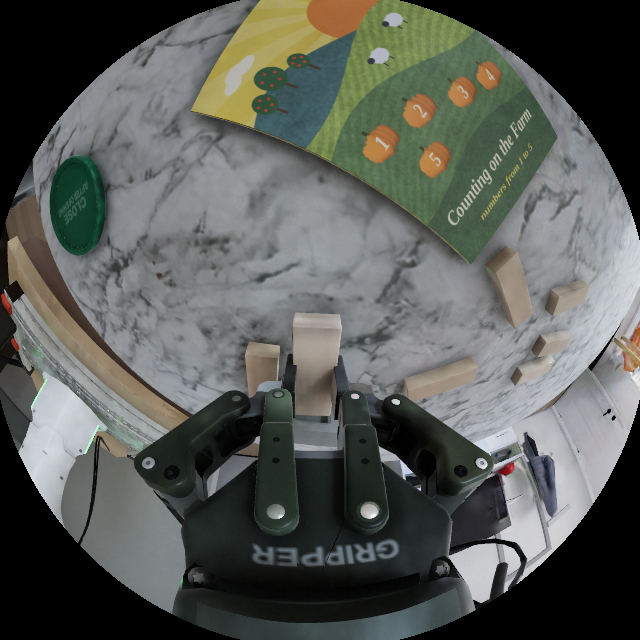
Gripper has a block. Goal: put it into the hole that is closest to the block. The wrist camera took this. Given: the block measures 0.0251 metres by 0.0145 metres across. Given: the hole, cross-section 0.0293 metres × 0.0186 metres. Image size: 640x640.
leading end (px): (312, 408)
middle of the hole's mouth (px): (313, 412)
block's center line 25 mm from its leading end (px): (313, 385)
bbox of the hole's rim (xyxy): [294, 400, 331, 423]
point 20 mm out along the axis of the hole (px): (317, 398)
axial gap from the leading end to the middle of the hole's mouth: 16 mm
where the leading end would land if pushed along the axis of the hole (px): (309, 418)
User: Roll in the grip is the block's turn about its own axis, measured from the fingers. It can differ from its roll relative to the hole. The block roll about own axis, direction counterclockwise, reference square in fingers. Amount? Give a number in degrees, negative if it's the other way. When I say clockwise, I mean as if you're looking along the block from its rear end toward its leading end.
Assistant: -1.6
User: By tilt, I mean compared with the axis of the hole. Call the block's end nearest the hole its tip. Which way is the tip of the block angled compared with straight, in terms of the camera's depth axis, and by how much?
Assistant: Toward the camera, 3.5°
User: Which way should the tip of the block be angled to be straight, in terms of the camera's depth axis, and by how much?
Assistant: Away from the camera, 3.5°
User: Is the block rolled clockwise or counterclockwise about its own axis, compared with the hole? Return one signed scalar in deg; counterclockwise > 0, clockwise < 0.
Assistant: 0.6
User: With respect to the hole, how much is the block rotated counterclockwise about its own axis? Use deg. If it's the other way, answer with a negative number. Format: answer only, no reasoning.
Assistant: 0.6
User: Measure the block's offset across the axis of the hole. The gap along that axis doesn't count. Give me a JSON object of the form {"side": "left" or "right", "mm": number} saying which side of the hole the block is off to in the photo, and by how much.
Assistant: {"side": "left", "mm": 1}
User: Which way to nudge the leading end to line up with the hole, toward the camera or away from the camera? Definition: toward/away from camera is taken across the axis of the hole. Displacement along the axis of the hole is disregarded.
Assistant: away
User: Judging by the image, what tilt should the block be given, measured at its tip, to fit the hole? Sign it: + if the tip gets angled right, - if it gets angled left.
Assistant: -8.6°
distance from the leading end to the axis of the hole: 7 mm
